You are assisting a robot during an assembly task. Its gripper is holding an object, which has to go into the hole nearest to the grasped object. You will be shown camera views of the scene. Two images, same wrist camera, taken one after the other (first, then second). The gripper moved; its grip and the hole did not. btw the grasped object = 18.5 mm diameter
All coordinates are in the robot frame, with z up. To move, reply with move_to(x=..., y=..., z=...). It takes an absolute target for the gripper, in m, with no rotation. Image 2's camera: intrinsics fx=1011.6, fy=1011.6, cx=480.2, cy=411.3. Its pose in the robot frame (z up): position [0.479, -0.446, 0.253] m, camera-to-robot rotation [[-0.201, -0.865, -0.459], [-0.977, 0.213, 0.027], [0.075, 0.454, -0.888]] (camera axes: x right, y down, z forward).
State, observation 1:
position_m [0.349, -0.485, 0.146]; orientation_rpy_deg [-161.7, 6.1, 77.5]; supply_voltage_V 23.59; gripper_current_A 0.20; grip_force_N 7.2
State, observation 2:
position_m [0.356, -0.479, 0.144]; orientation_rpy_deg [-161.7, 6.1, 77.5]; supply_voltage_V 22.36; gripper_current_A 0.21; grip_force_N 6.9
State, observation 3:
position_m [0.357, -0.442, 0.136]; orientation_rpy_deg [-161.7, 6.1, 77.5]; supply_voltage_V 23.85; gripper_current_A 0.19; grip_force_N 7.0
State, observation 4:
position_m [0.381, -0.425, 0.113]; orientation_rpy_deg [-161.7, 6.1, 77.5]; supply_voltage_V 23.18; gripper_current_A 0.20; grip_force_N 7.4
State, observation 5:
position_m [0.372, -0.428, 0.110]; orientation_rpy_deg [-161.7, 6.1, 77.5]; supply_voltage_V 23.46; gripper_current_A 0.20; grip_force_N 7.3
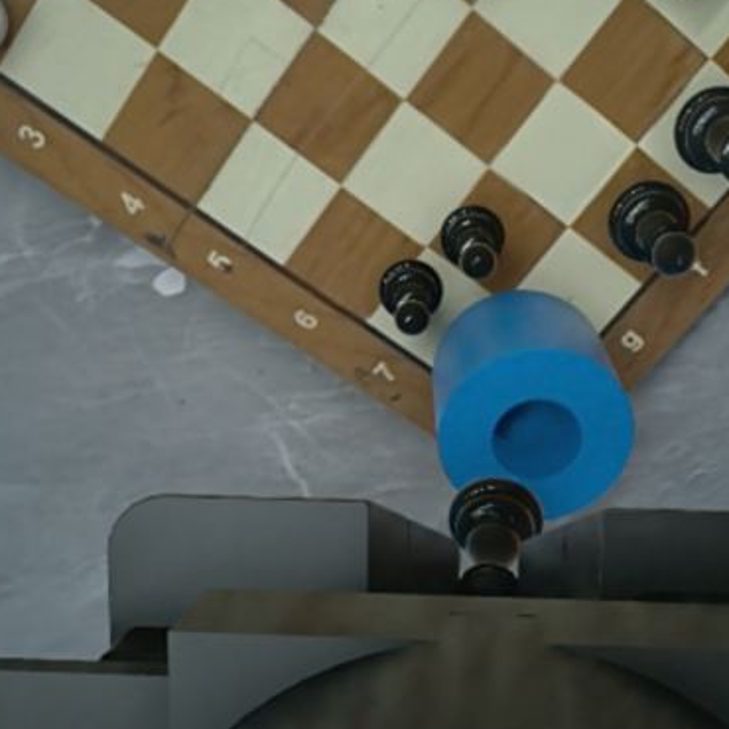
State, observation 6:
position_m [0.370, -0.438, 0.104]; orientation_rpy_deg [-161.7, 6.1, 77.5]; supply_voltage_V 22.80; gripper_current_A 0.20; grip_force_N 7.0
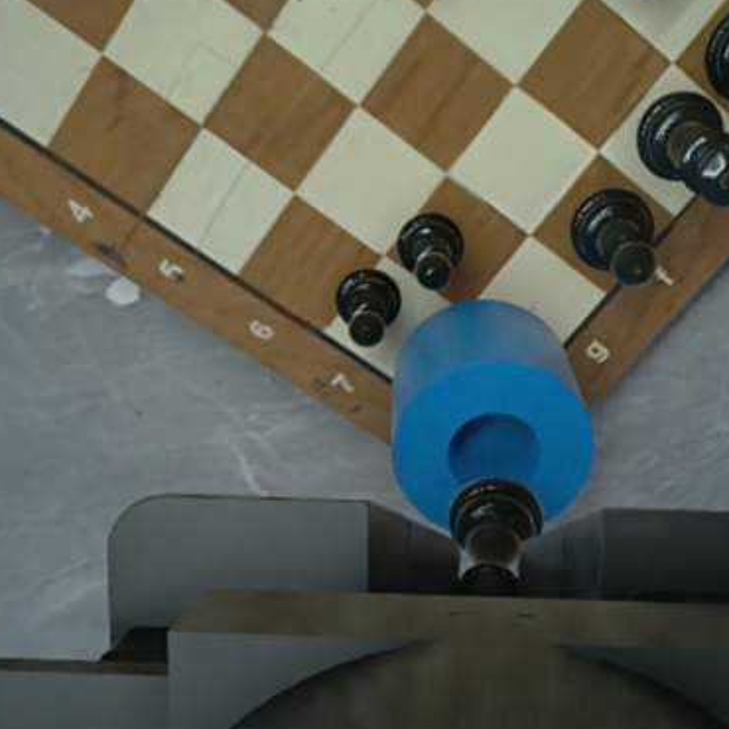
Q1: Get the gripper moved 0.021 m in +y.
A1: move_to(x=0.370, y=-0.417, z=0.104)
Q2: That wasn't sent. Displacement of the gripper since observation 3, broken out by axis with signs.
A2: [0.013, 0.004, -0.032]
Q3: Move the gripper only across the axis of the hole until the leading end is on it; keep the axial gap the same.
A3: move_to(x=0.363, y=-0.439, z=0.104)
